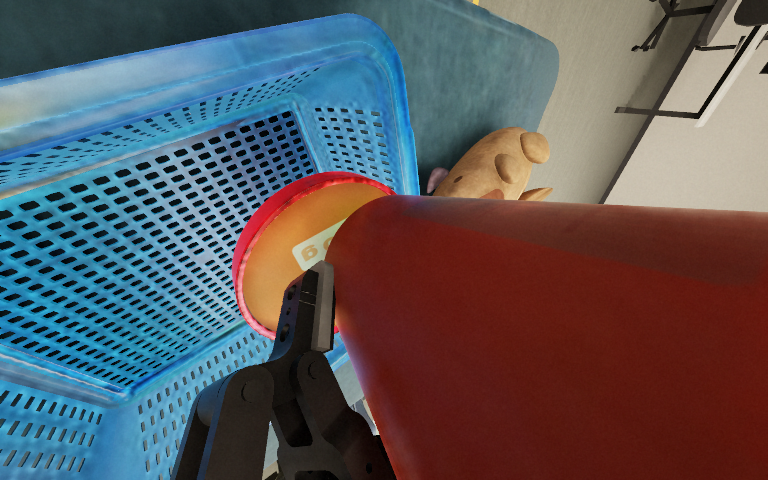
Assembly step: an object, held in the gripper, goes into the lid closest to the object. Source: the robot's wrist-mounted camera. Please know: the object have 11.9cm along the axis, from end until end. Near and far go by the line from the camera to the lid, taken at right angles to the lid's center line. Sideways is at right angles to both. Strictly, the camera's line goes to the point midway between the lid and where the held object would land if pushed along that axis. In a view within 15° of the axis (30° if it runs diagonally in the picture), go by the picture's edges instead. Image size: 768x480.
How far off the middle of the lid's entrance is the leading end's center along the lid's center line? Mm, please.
19.9 mm
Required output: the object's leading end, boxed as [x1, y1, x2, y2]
[321, 194, 441, 325]
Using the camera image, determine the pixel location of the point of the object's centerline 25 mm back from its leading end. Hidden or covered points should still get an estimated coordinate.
x=415, y=282
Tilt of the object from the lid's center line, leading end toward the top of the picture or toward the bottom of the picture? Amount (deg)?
down, 1.9°
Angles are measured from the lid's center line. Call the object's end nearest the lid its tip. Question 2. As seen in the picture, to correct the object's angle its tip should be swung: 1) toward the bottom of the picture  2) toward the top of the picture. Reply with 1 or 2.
2
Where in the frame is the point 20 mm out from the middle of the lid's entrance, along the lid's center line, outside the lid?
x=359, y=287
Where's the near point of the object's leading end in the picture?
x=345, y=217
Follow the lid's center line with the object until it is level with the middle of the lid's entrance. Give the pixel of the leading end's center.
x=371, y=248
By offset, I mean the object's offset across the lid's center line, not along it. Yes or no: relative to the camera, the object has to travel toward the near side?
Yes
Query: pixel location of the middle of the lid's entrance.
x=342, y=269
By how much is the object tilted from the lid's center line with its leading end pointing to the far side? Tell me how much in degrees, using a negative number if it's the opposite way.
13.4
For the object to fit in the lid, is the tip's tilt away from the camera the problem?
Yes
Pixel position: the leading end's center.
x=390, y=264
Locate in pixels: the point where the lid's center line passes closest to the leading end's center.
x=359, y=287
